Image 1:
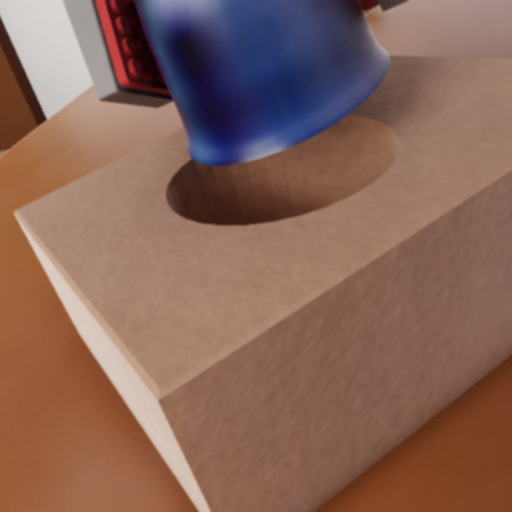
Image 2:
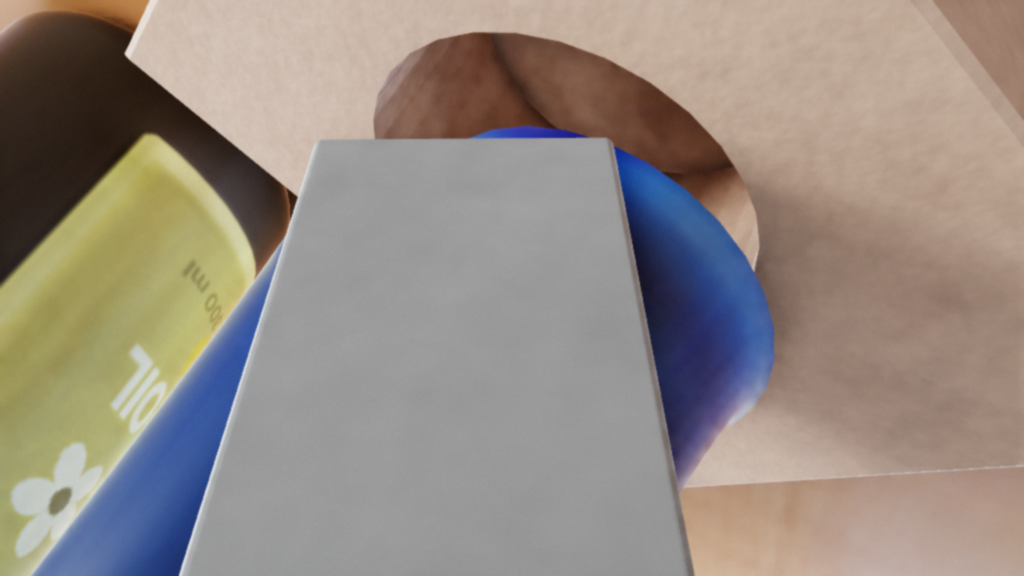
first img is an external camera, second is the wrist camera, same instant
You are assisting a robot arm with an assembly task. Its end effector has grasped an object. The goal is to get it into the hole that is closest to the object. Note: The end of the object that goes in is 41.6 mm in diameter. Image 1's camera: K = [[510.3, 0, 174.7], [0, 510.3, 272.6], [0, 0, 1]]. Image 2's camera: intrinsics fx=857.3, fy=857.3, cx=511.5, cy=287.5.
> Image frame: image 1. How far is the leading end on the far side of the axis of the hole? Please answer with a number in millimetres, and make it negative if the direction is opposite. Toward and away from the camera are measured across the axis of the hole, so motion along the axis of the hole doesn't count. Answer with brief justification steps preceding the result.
Image 1: leading end at (280,101), hole at (274,163)
Image 2: leading end at (580,300), hole at (553,205)
Let g be the gap along the axis, d the offset away from image 1's camera, and s the offset to the right in image 1
s ≈ 3.4 mm
In image 1 it looks 11.6 mm out along the axis: 0.92 g + 0.4 d - 0.01 s = 11.6
In image 2 it looks 7.3 mm across the axis (right is positive): 0.84 d + 0.54 s = 7.3
Solving: g = 9.8 mm, d = 6.5 mm
Answer: 6.5

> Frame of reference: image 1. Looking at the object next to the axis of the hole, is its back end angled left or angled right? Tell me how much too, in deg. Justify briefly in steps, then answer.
Leading end at (280,101)
10 mm back along its center line: (260,54)
If it were straight, that would be at (270,50)
The difference has a component of 10.1 px left
At about 5.47 px/mm, that's 10.1 / 5.47 = 1.8 mm
Its back end leans asin(1.8 / 10) = 10° that way, so its leading end points right
Answer: Left, 10°

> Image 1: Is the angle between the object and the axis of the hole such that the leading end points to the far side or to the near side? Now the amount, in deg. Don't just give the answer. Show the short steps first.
Leading end at (280,101)
10 mm back along its center line: (260,54)
If it were straight, that would be at (270,50)
The difference has a component of 0.8 px to the near side
At about 1.21 px/mm, that's 0.8 / 1.21 = 0.7 mm
Its back end leans asin(0.7 / 10) = 4° that way, so its leading end points to the far side
Answer: Far side, 4°

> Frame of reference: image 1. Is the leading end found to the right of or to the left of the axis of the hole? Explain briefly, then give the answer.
Leading end at (280,101), hole at (274,163)
Gap along the axis ≈ 9.8 mm
Pushed straight in, it lands at (288,146)
Its miss has a component of 17.0 px right
Scale that way ≈ 5.02 px/mm
Offset = 17.0 / 5.02 = 3.4 mm
Answer: Right
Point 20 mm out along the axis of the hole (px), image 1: (253,62)
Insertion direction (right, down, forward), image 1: [0.30, 0.79, 0.53]
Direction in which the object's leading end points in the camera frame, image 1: [0.47, 0.70, 0.53]
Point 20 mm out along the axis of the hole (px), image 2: (477,345)
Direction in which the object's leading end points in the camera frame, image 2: [0.51, -0.61, 0.60]
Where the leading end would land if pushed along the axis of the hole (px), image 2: (612,233)
